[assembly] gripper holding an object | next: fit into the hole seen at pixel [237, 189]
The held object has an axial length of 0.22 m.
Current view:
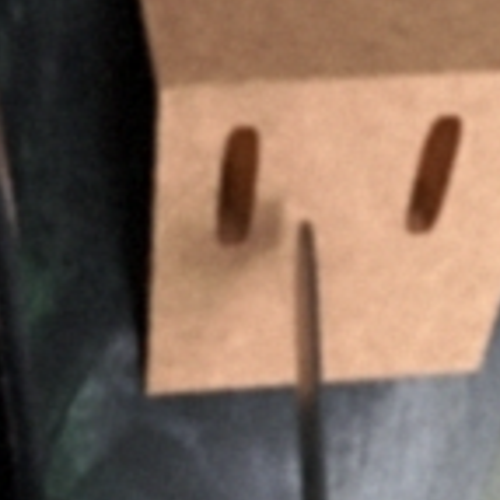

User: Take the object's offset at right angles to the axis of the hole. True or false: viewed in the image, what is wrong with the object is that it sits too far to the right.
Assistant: True
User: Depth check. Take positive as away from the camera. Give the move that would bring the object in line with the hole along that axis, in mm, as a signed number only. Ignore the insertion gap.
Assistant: -9
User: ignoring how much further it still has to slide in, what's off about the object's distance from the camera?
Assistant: it's too far
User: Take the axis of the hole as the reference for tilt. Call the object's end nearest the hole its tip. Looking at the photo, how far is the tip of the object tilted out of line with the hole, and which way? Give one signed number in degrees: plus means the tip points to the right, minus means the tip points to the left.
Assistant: 8°
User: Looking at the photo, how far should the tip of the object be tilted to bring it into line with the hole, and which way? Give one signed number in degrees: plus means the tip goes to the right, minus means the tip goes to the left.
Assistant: -8°
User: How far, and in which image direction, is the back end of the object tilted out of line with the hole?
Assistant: 8° to the left
